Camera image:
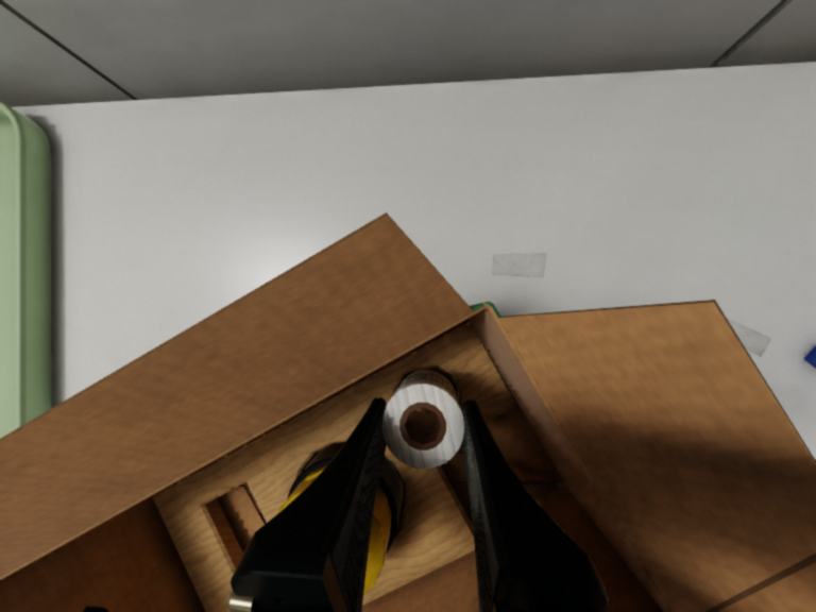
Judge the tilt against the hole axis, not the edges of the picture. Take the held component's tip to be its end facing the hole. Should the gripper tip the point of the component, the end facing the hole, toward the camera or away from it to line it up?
Toward the camera
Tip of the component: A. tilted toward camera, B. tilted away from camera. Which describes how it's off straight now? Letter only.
B
